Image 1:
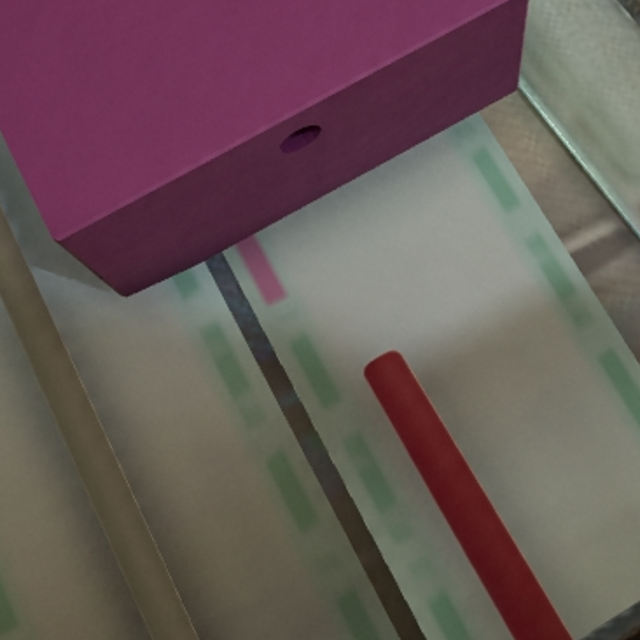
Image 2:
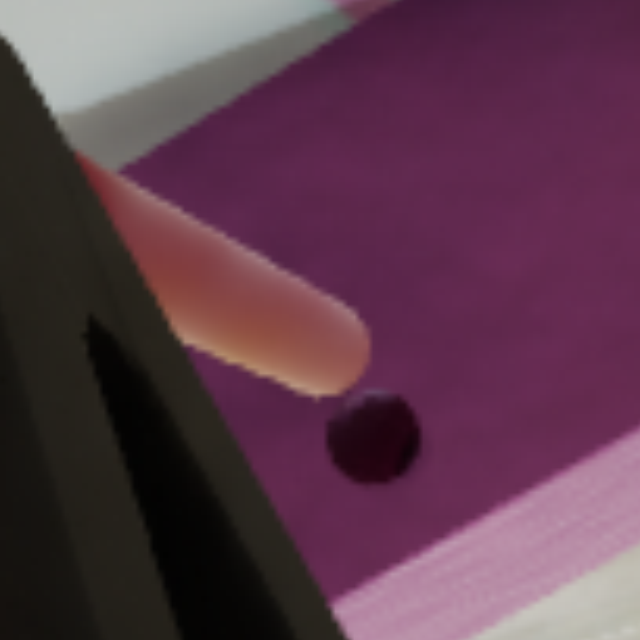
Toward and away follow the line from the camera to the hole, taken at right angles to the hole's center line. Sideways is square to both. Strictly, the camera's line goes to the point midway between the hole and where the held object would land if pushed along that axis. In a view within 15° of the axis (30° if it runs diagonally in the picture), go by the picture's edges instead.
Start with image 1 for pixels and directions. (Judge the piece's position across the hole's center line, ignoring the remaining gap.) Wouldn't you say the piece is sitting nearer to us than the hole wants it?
Yes
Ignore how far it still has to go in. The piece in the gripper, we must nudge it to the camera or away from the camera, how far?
Away from the camera, 1.8 mm.
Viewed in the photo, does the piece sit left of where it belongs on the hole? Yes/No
Yes
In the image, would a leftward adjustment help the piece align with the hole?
No
